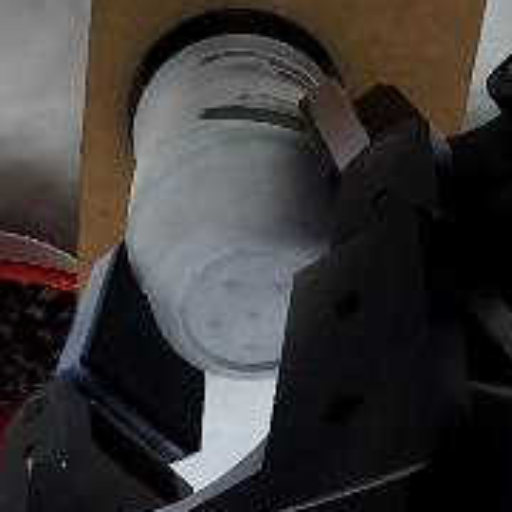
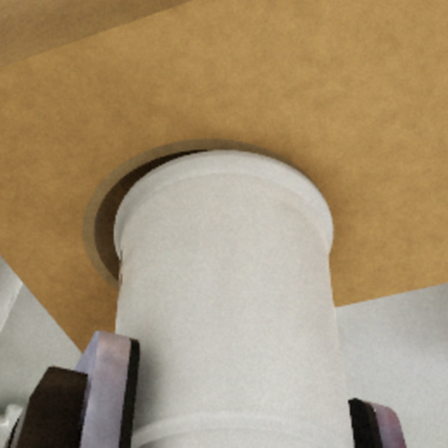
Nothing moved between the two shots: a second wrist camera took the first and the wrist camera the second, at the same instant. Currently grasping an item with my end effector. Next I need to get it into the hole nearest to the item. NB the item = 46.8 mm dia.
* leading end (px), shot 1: (239, 136)
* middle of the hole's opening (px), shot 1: (237, 118)
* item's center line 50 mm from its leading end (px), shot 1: (247, 238)
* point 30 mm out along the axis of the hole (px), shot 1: (239, 171)
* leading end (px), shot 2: (222, 234)
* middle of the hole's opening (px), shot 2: (206, 239)
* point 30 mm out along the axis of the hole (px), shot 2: (210, 356)
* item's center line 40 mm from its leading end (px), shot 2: (227, 403)
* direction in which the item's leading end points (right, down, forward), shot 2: [0.01, -0.66, 0.75]
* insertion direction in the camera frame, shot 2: [-0.01, -0.66, 0.75]
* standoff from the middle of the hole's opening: 1 mm
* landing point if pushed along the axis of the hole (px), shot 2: (222, 232)
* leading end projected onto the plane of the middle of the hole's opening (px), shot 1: (239, 135)
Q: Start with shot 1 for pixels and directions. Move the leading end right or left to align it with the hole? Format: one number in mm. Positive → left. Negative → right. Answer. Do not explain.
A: 0
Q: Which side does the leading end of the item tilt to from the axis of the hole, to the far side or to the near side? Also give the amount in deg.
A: far side, 1 degree
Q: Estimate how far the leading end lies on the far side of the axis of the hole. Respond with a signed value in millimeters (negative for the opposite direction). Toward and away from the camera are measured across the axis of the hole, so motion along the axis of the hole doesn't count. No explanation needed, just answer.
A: 4
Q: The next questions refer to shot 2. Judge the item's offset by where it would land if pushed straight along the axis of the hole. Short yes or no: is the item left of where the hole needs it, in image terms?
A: No
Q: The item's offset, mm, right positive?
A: 4 mm
